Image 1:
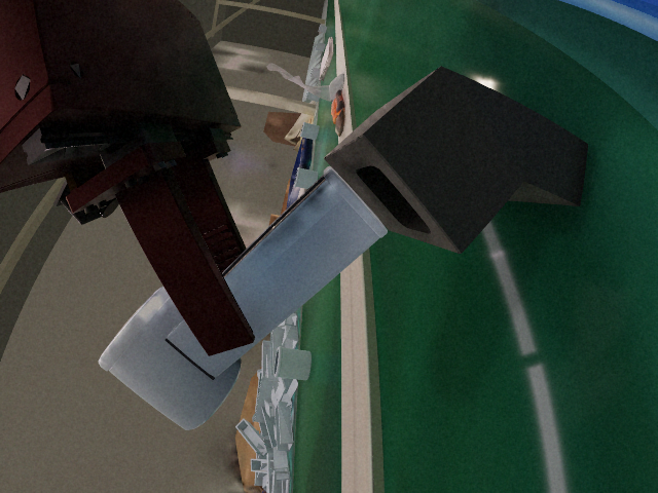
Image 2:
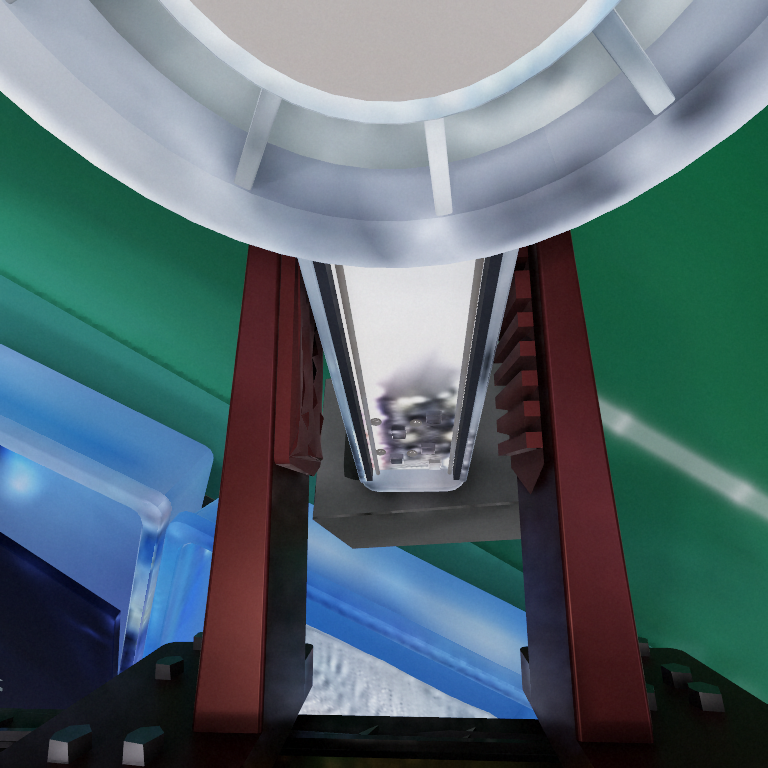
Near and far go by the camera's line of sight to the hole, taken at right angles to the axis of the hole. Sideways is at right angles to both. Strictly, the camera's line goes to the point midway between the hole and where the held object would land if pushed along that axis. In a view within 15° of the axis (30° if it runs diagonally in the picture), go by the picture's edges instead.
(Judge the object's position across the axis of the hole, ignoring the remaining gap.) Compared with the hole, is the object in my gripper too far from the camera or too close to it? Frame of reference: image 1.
It's too far from the camera.
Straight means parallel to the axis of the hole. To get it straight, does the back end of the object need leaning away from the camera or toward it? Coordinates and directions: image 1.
Toward the camera
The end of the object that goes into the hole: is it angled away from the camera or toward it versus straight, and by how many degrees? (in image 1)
Toward the camera, 12°
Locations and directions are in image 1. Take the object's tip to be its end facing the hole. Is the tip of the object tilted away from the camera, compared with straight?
No
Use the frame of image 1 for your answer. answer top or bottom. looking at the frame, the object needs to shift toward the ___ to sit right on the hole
bottom
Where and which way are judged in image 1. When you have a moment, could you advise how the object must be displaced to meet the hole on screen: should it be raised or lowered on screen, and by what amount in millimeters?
Lowered, 10 mm
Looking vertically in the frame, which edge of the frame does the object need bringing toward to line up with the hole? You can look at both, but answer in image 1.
The bottom edge
